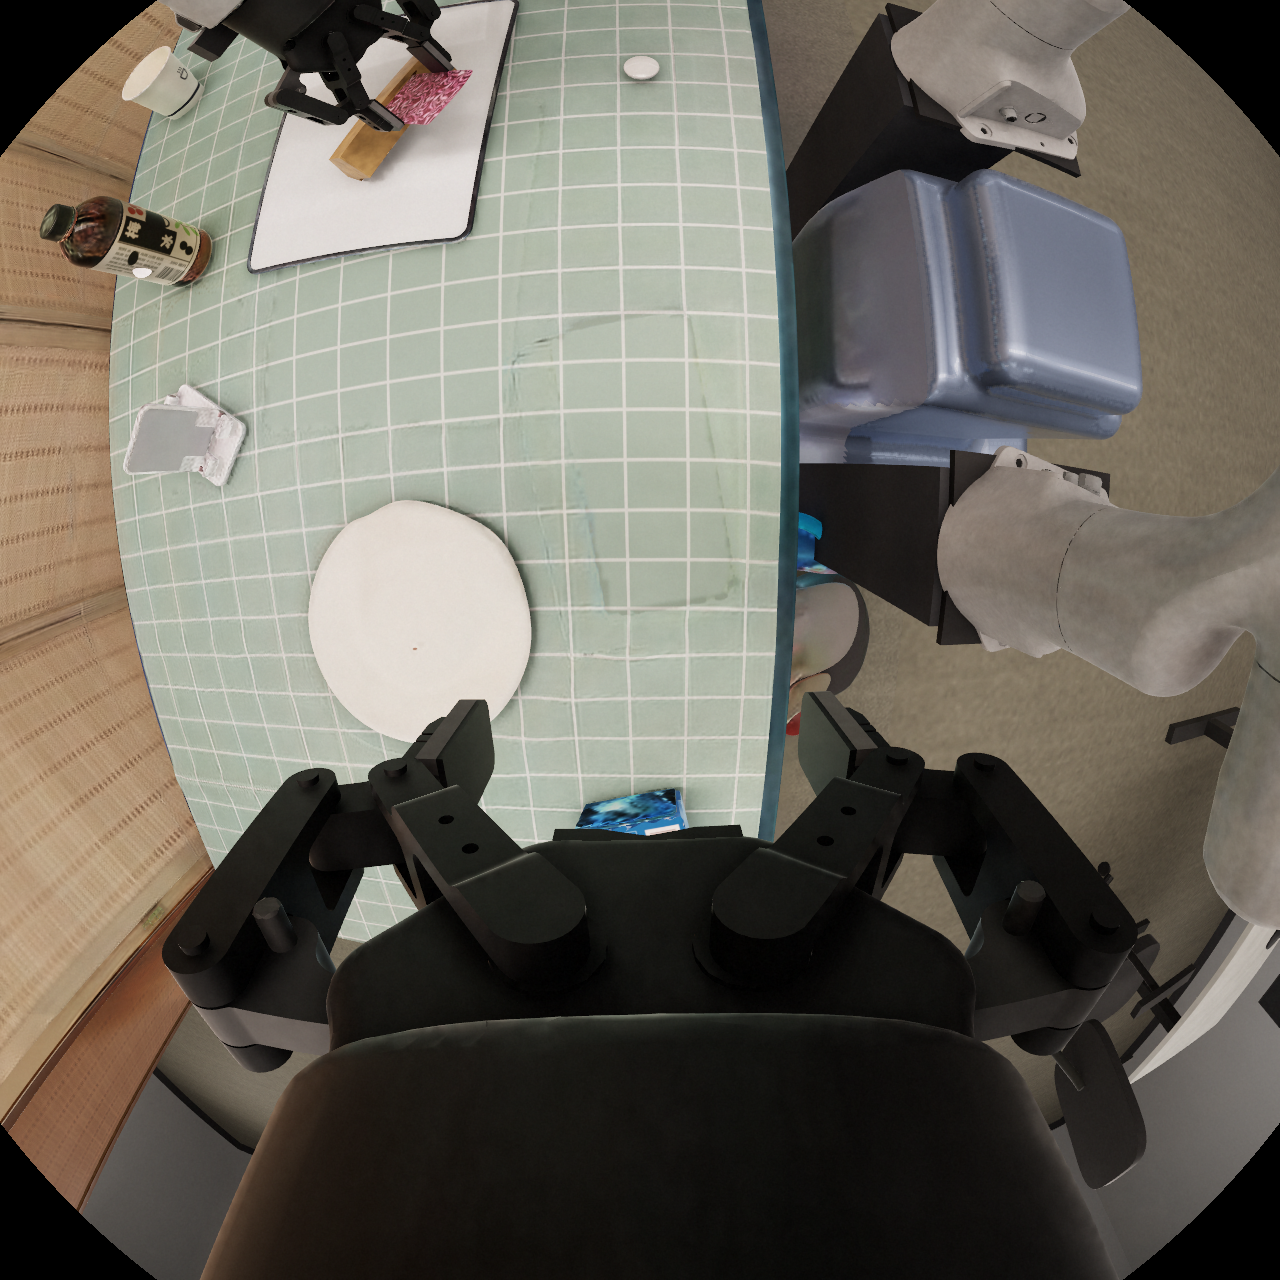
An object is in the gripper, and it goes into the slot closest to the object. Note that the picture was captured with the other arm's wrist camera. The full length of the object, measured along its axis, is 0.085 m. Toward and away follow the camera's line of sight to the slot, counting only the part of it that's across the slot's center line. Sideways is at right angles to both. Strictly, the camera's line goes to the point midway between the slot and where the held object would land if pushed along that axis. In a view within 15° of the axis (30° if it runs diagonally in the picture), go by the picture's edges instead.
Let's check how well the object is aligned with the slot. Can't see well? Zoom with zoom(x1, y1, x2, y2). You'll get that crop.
zoom(350, 30, 490, 170)
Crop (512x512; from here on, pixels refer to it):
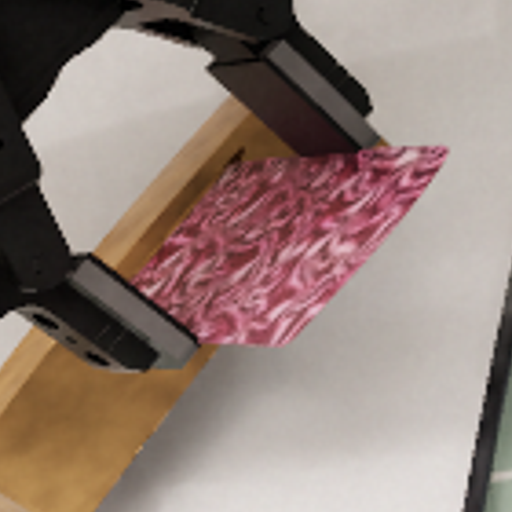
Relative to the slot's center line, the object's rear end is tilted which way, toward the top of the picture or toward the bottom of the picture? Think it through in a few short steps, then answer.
Leading end at [153, 251]
50 mm back along its center line: [275, 246]
If it were straight, that would be at [268, 224]
The difference has a component of 23.9 px toward the bottom of the picture
At about 4.16 px/mm, that's 23.9 / 4.16 = 5.7 mm
Its rear end leans asin(5.7 / 50) = 7° that way, so its leading end points toward the top of the picture
So: down
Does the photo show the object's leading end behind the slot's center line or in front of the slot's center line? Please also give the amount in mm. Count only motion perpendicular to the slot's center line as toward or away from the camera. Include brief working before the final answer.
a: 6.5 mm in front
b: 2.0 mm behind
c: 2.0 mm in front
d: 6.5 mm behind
Leading end at [153, 251], slot at [171, 239]
Gap along the axis ≈ 2.9 mm
Pushed straight in, it lands at [147, 253]
Its miss has a component of 26.1 px toward the viewer
Scale that way ≈ 4.04 px/mm
Offset = 26.1 / 4.04 = 6.5 mm
So: a
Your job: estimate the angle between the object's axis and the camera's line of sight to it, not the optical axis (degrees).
30 degrees
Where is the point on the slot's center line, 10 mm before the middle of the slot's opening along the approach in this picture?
[193, 234]
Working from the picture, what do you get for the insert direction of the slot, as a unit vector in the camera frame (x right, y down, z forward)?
[-0.76, -0.56, 0.33]
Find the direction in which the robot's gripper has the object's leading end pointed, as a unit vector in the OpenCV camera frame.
[-0.77, -0.60, 0.22]
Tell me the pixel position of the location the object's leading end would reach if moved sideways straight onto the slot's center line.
[178, 237]
